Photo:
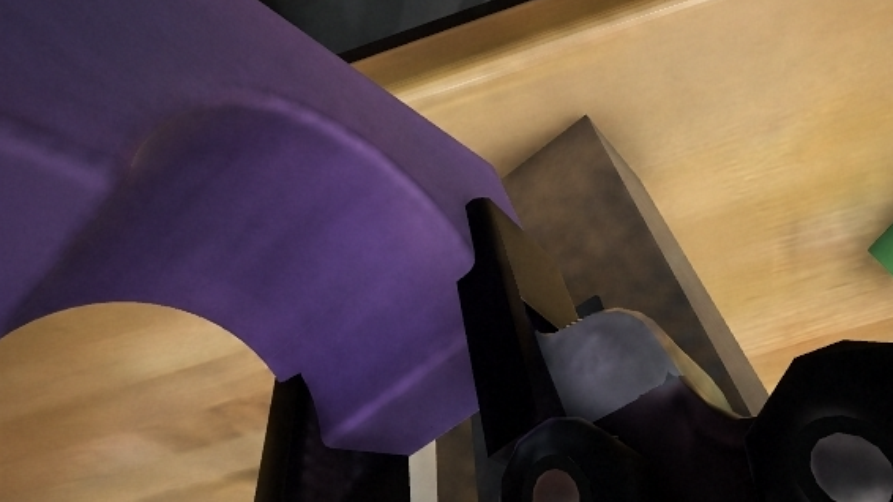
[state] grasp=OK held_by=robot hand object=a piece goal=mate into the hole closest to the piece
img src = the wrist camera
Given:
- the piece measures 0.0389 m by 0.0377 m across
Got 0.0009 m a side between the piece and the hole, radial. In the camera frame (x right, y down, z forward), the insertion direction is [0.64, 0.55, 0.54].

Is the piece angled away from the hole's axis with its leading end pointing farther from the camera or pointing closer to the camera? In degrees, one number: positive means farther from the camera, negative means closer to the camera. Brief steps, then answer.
If it were straight, the piece would be seen about 56° from end-on
It's seen about 46° from end-on
Its back end leans 56 - 46 = 10° closer to the camera, so its leading end points farther from the camera
So: 10
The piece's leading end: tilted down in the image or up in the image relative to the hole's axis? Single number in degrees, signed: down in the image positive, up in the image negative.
-11
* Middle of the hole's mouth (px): (545,415)
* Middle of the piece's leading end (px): (450,305)
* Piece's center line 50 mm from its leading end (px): (134,192)
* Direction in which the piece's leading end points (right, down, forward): [0.61, 0.36, 0.71]
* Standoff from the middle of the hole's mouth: 33.7 mm
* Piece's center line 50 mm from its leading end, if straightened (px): (171,117)
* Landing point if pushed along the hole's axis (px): (561,380)
